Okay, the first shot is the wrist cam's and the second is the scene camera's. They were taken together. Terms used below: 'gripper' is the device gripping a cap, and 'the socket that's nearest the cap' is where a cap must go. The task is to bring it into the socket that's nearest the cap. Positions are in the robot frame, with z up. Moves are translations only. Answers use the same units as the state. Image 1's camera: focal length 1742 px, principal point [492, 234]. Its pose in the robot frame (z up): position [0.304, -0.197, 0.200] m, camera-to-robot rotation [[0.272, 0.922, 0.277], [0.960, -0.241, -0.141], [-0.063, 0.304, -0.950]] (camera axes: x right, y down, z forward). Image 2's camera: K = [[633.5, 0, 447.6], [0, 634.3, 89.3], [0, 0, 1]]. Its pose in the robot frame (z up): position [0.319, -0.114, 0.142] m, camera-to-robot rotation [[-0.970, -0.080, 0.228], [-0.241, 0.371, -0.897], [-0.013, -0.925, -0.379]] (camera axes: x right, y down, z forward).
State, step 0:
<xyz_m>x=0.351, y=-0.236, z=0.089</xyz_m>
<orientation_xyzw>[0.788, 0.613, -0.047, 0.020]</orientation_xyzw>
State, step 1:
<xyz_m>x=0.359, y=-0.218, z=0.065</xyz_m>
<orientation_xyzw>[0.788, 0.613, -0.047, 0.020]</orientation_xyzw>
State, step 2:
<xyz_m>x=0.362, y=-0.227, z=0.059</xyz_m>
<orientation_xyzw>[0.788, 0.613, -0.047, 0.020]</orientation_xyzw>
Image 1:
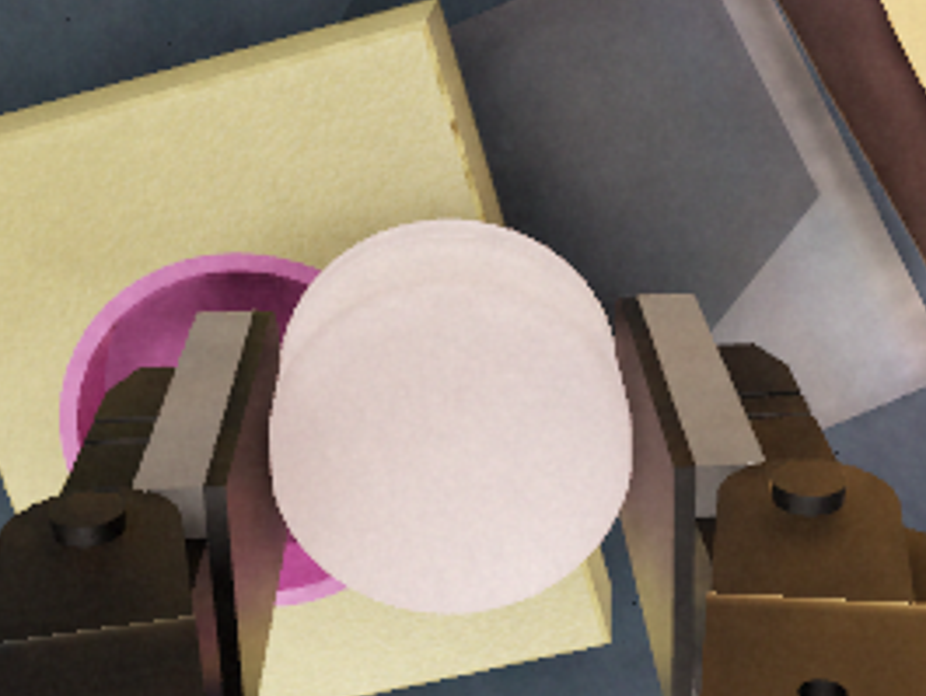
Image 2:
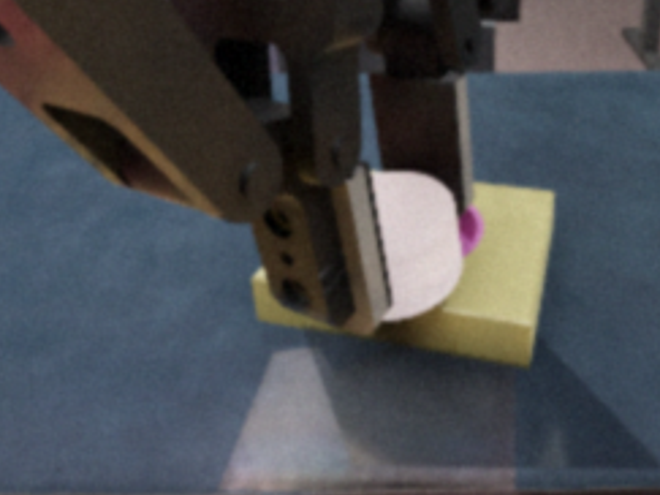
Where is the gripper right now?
x=0.362, y=-0.227, z=0.059
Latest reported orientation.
[0.788, 0.613, -0.047, 0.020]
